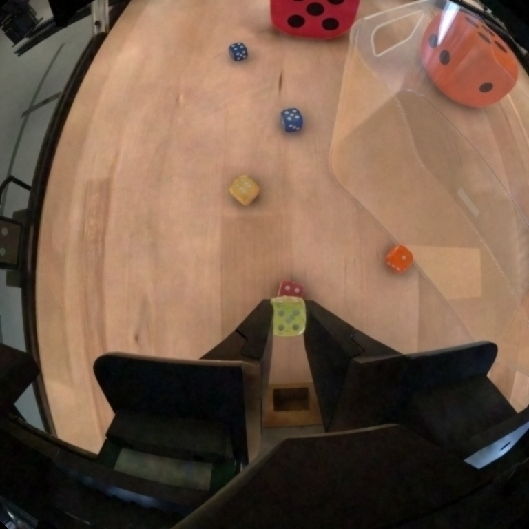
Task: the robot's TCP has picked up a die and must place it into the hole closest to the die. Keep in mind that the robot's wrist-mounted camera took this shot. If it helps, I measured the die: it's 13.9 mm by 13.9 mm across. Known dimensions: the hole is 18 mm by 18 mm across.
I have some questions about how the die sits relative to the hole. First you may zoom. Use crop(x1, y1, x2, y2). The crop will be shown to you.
crop(180, 280, 350, 450)
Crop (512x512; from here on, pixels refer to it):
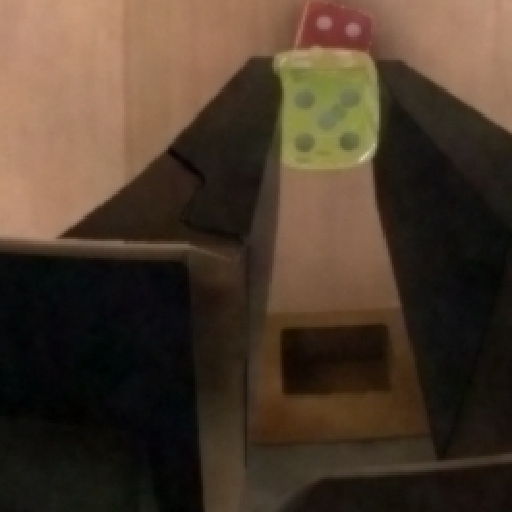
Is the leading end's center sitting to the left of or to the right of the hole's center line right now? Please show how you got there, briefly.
Leading end at (322, 152), hole at (337, 358)
Gap along the axis ≈ 35.1 mm
Pushed straight in, it lands at (323, 348)
Its miss has a component of 14.5 px to the left
Scale that way ≈ 6.3 px/mm
Offset = 14.5 / 6.3 = 2.3 mm
=> Left
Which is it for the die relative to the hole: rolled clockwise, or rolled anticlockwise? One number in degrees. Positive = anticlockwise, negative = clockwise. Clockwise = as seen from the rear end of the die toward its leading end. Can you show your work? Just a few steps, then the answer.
Across its leading end, its midline runs from (274, 153) to (371, 150)
Matched to the hole, that would run from (274, 153) to (371, 151)
So it's rolled about 1° anticlockwise
=> +1
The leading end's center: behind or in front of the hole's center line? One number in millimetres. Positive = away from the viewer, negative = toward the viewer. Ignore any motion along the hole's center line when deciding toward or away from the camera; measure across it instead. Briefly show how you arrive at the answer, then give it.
Leading end at (322, 152), hole at (337, 358)
Gap along the axis ≈ 35.1 mm
Pushed straight in, it lands at (323, 348)
Its miss has a component of 9.4 px away from the viewer
Scale that way ≈ 3.73 px/mm
Offset = 9.4 / 3.73 = 2.5 mm
=> +2.5
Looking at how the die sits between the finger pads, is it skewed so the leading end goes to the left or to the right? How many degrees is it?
2 deg right
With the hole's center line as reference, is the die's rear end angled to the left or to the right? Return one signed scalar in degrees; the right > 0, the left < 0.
+1
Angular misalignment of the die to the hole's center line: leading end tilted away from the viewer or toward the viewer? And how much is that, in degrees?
3 deg toward
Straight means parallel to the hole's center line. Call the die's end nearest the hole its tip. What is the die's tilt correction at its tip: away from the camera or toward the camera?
The tip needs 3° away from the camera.
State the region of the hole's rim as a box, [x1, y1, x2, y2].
[280, 322, 402, 396]
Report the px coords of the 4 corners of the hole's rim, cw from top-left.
(280, 328), (387, 322), (402, 389), (281, 396)
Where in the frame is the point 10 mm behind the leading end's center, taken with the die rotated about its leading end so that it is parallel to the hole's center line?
(322, 86)
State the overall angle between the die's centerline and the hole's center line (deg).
3
